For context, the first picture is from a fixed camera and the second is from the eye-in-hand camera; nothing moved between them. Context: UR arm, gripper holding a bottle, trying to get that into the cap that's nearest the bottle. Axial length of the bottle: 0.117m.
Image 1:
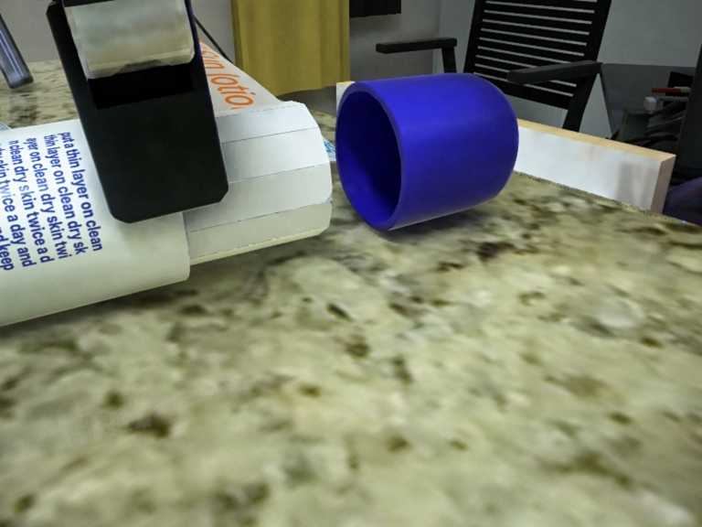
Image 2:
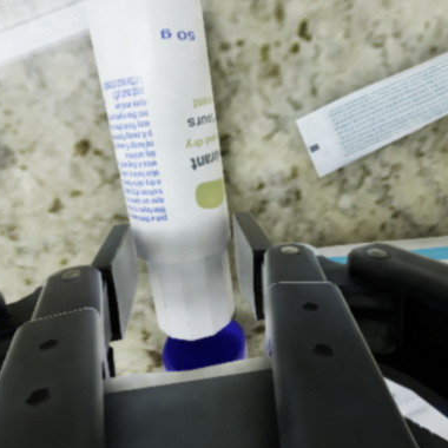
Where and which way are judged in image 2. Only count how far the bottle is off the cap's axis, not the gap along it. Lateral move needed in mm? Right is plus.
0.8 mm

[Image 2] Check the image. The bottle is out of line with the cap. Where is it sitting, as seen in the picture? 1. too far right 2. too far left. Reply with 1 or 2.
2
